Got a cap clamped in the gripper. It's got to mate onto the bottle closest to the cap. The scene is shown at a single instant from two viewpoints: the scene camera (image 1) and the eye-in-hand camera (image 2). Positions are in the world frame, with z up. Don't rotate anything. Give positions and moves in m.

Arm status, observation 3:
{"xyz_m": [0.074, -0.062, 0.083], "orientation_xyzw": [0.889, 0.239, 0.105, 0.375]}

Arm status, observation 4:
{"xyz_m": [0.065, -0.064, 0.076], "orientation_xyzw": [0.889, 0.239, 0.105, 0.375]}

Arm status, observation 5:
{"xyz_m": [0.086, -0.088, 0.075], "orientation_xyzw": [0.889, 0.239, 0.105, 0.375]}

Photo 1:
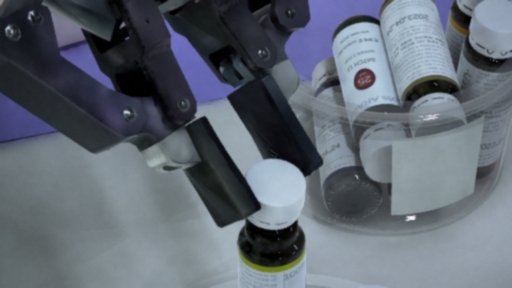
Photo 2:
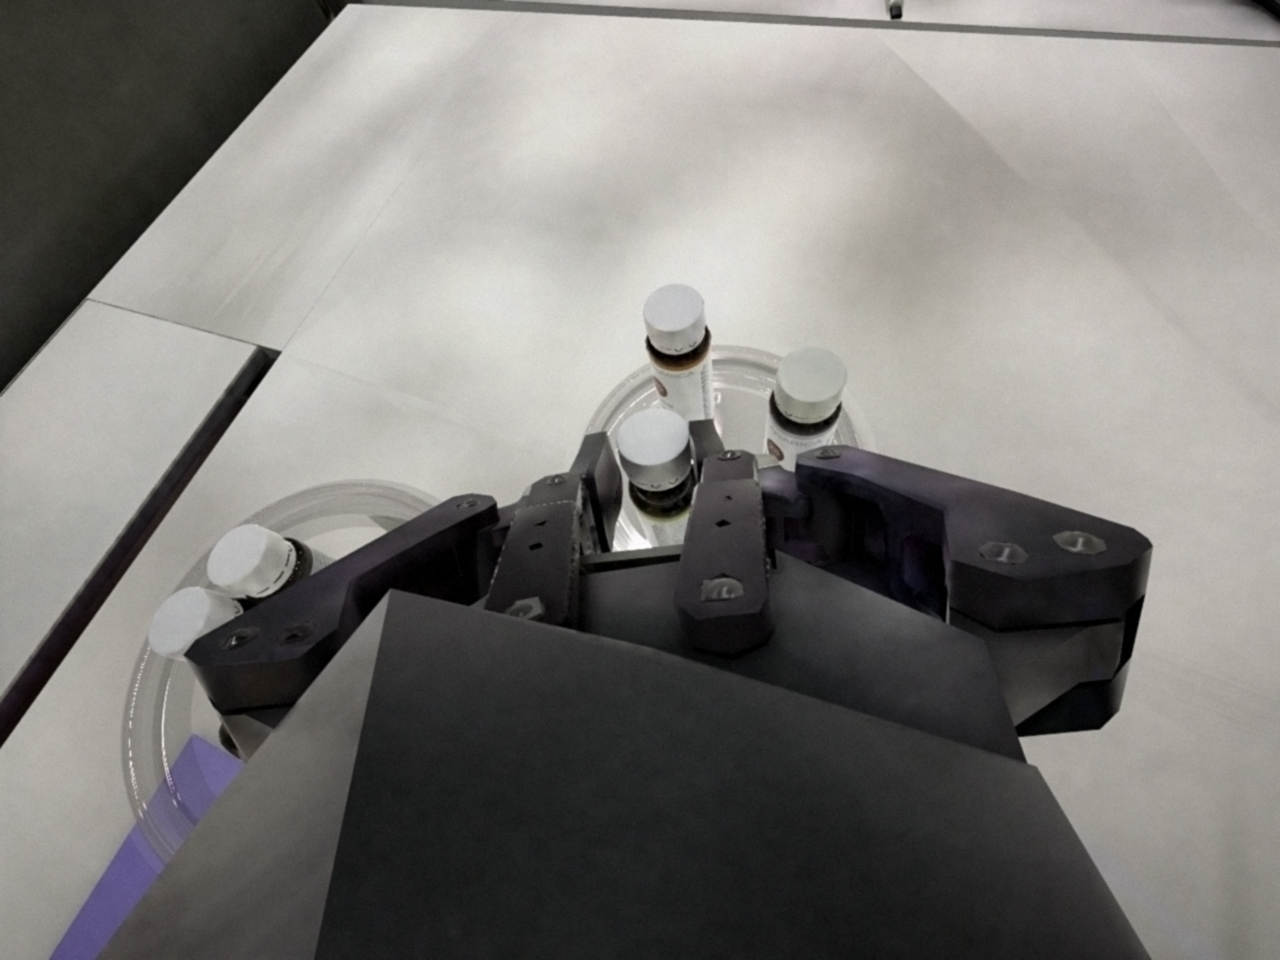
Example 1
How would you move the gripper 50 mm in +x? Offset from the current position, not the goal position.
[0.050, 0.000, 0.000]
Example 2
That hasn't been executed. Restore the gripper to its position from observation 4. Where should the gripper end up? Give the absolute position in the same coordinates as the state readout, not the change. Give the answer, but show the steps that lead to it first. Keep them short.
Now at [0.086, -0.088, 0.075]
Move by [-0.021, 0.024, 0.001]
x: 0.086 - 0.021 = 0.065
y: -0.088 + 0.024 = -0.064
z: 0.075 + 0.001 = 0.076
=> [0.065, -0.064, 0.076]
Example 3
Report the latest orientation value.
[0.889, 0.239, 0.105, 0.375]
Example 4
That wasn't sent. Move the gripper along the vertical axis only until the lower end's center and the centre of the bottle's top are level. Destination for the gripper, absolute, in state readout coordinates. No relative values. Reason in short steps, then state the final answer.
Now at [0.086, -0.088, 0.075]
Move by [0.000, 0.000, -0.007]
x: 0.086 + 0.000 = 0.086
y: -0.088 + 0.000 = -0.088
z: 0.075 - 0.007 = 0.068
=> [0.086, -0.088, 0.068]
